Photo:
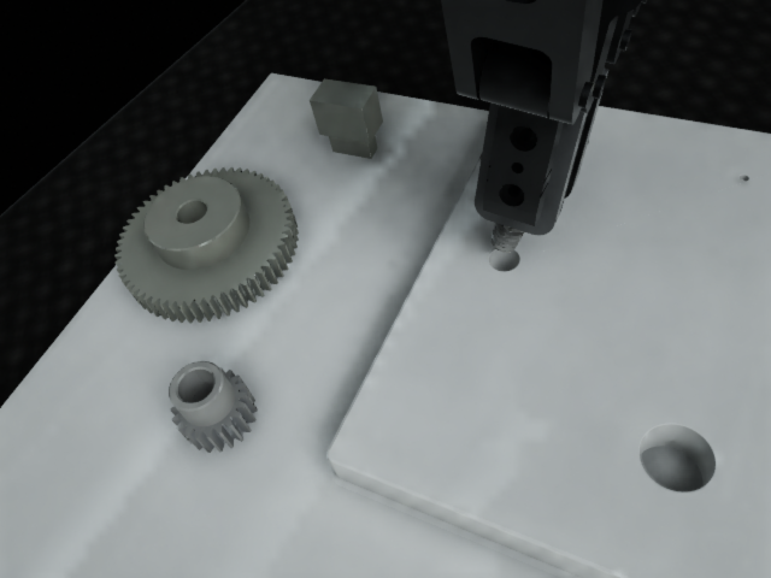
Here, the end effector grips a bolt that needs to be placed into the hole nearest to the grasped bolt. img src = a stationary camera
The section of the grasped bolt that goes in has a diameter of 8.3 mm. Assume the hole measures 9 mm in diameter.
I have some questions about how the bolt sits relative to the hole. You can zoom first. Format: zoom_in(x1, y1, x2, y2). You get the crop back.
zoom_in(420, 190, 550, 320)
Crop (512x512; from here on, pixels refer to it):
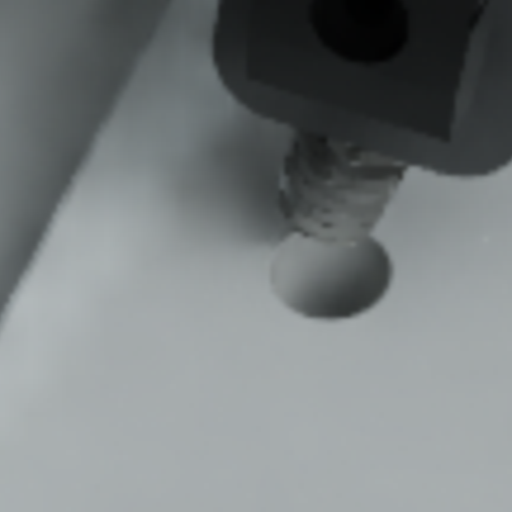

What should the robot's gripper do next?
Tilt the bolt's back end 22° left and 7° closer to the camera, pivoting on its leading end. Shift the bolt 2.5 mm closer to the camera. Then guide it straight in.
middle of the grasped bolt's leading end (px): (322, 208)
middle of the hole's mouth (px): (330, 270)
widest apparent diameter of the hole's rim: 119 px
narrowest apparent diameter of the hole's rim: 92 px
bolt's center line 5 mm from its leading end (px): (346, 162)
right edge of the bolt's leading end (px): (374, 222)
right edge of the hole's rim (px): (390, 268)
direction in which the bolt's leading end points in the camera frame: [-0.24, 0.64, 0.73]
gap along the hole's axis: 4.4 mm
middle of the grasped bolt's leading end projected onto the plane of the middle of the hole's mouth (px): (323, 244)
